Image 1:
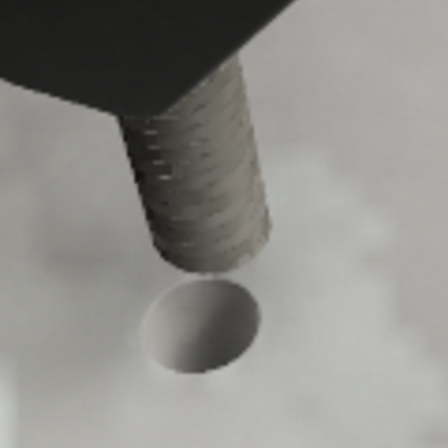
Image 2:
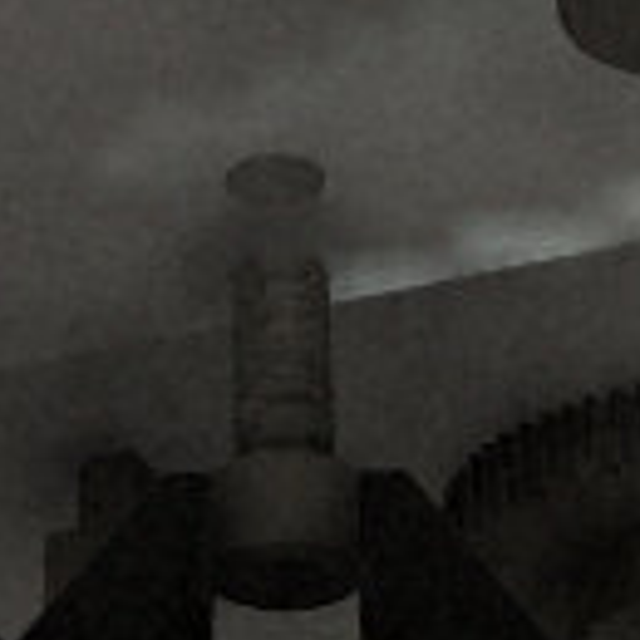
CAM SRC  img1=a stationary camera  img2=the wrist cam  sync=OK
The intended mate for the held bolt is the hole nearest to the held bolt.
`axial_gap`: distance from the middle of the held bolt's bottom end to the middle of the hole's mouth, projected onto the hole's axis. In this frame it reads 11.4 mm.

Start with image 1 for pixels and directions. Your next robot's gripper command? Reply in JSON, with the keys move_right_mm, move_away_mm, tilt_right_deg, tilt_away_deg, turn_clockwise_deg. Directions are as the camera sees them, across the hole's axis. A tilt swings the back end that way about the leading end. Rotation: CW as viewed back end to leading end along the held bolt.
{"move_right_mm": -2.7, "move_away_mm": 1.7, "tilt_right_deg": -1, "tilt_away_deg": -1, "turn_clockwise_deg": 0}
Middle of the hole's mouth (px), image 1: (200, 323)
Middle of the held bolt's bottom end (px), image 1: (211, 232)
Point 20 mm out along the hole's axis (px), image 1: (142, 143)
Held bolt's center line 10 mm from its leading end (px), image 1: (186, 129)
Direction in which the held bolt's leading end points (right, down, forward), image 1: [0.26, 0.56, 0.79]
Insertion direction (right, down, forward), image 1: [0.28, 0.55, 0.79]
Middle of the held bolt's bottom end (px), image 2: (280, 273)
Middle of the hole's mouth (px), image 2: (274, 183)
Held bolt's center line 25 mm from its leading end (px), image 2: (285, 540)
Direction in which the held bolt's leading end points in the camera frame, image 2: [-0.01, -0.77, 0.63]
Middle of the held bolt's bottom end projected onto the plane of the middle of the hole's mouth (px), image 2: (276, 163)
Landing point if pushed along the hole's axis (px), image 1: (239, 329)
